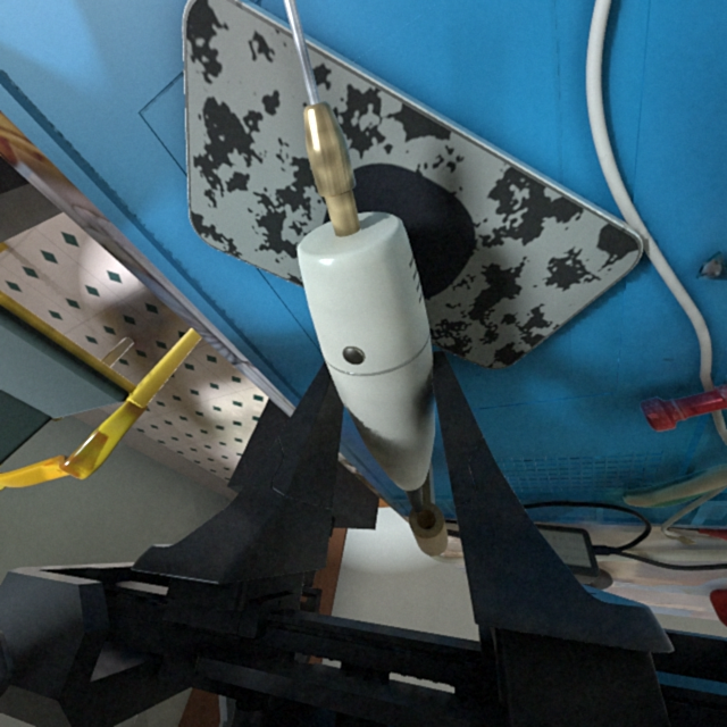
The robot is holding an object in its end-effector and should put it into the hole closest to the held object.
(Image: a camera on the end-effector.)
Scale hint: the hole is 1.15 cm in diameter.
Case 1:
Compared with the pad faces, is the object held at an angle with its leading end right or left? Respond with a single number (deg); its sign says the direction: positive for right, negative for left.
-1
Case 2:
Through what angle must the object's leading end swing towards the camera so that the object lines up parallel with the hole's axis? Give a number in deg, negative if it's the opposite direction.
-2
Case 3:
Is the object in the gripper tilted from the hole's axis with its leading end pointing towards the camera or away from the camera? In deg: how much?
Towards, 2 degrees
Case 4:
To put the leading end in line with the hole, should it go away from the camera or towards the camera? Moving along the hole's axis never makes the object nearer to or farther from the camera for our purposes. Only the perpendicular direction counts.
Towards
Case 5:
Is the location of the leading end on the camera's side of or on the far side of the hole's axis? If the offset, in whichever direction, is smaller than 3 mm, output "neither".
Far side
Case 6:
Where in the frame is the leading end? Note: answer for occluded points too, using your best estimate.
x=417, y=507
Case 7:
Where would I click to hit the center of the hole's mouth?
x=425, y=519
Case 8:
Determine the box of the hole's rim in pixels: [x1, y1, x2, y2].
[416, 509, 435, 529]
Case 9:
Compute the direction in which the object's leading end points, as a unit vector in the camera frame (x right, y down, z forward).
[0.22, 0.72, 0.65]
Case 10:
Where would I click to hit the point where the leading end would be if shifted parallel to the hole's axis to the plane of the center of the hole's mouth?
x=418, y=508
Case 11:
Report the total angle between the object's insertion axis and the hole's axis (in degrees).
3 degrees
